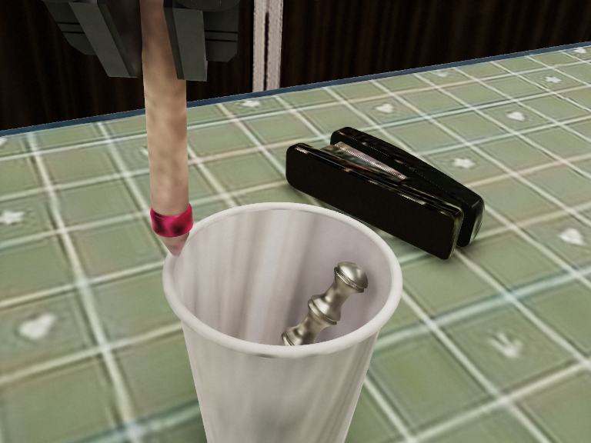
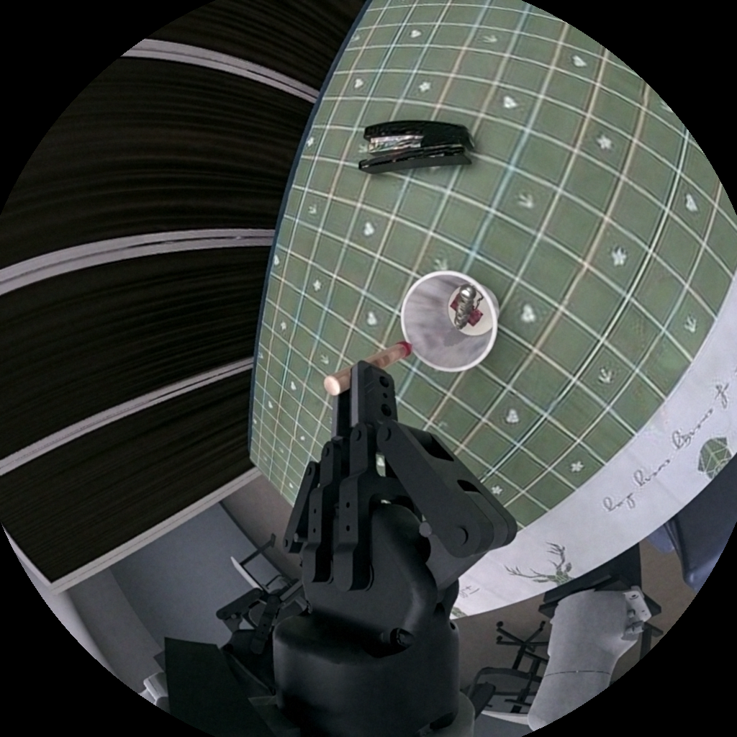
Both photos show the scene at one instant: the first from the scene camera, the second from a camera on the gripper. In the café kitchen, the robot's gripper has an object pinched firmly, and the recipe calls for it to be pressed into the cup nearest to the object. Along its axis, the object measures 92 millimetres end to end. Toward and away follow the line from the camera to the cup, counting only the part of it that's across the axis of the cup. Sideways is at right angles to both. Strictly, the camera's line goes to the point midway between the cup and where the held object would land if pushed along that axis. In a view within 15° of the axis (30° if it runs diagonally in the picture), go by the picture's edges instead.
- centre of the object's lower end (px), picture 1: [176, 258]
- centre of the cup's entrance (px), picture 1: [283, 264]
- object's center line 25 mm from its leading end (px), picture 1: [172, 188]
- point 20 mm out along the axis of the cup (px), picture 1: [285, 210]
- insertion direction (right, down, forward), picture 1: [-0.05, 0.83, 0.56]
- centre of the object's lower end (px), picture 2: [411, 344]
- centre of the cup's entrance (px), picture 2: [445, 322]
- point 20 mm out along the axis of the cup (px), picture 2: [435, 327]
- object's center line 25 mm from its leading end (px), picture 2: [396, 352]
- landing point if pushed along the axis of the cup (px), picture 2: [412, 344]
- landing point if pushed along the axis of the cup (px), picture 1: [176, 260]

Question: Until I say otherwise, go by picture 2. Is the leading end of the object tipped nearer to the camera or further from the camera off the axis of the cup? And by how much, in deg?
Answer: further, 1 deg

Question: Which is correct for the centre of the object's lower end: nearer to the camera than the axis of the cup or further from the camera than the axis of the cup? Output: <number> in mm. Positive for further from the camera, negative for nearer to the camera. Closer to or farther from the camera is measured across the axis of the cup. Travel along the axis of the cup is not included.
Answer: 32.8

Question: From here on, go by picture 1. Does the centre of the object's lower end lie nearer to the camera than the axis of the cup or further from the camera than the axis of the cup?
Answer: further
